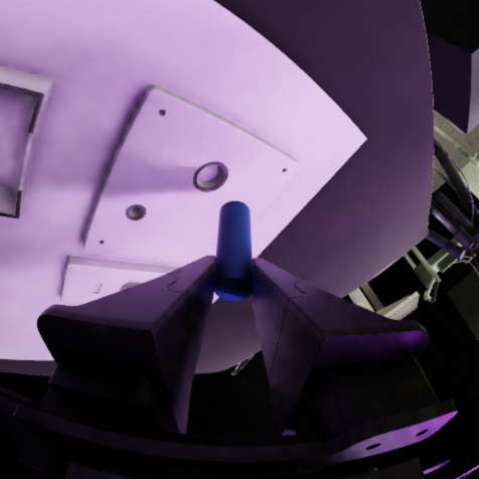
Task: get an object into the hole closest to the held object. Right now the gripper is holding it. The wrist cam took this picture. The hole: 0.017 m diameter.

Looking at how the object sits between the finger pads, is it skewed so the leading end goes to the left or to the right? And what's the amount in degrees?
1° left

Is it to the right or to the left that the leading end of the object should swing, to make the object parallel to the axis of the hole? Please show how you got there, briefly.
Leading end at [235, 212]
30 mm back along its center line: [233, 254]
If it were straight, that would be at [258, 256]
The difference has a component of 20.9 px to the left
At about 2.2 px/mm, that's 20.9 / 2.2 = 9.5 mm
Its rear end leans asin(9.5 / 30) = 18° that way, so its leading end points to the right
=> Left

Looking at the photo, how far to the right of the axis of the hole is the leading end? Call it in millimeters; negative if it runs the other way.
2.6

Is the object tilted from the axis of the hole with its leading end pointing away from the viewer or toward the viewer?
Away

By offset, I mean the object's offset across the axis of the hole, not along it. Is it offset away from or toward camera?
Away

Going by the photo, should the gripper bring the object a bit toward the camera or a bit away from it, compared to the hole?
A bit toward the camera, 4.1 mm.
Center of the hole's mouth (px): [210, 177]
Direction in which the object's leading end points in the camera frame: [-0.04, -0.72, 0.69]
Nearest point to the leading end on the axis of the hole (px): [228, 210]
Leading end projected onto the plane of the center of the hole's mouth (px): [217, 179]
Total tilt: 23°
